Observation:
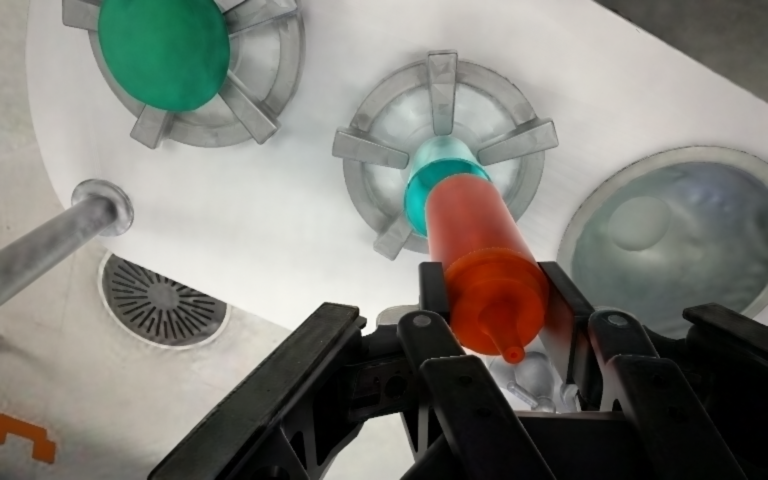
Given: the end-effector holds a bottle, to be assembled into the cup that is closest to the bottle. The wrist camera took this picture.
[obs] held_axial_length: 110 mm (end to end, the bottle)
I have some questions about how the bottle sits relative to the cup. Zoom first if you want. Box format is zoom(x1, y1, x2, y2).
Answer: zoom(150, 30, 580, 460)
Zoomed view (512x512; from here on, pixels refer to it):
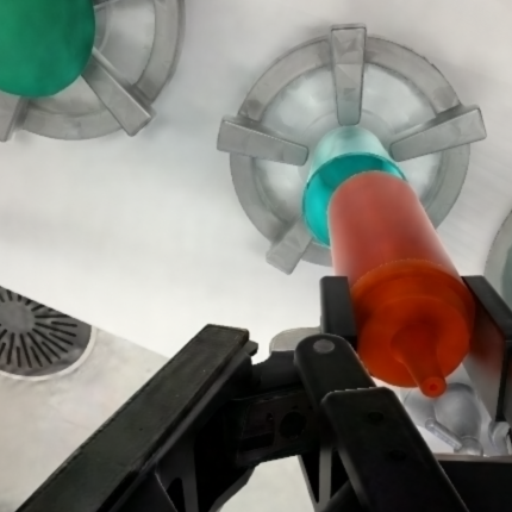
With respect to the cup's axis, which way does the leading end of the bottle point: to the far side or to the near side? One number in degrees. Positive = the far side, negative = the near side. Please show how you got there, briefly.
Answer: Leading end at (372, 212)
50 mm back along its center line: (385, 276)
If it were straight, that would be at (386, 272)
The difference has a component of 4.1 px to the far side
At about 2.85 px/mm, that's 4.1 / 2.85 = 1.4 mm
Its tail end leans asin(1.4 / 50) = 2° that way, so its leading end points to the near side
So: -2
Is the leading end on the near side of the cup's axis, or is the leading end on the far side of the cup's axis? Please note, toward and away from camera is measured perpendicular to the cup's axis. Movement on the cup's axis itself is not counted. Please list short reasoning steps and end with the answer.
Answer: Leading end at (372, 212), cup at (356, 205)
Gap along the axis ≈ 34.4 mm
Pushed straight in, it lands at (365, 183)
Its miss has a component of 19.8 px to the near side
Scale that way ≈ 2.14 px/mm
Offset = 19.8 / 2.14 = 9.3 mm
So: Near side
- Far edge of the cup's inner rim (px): (366, 251)
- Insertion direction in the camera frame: [0.05, -0.43, 0.90]
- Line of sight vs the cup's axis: 21 deg
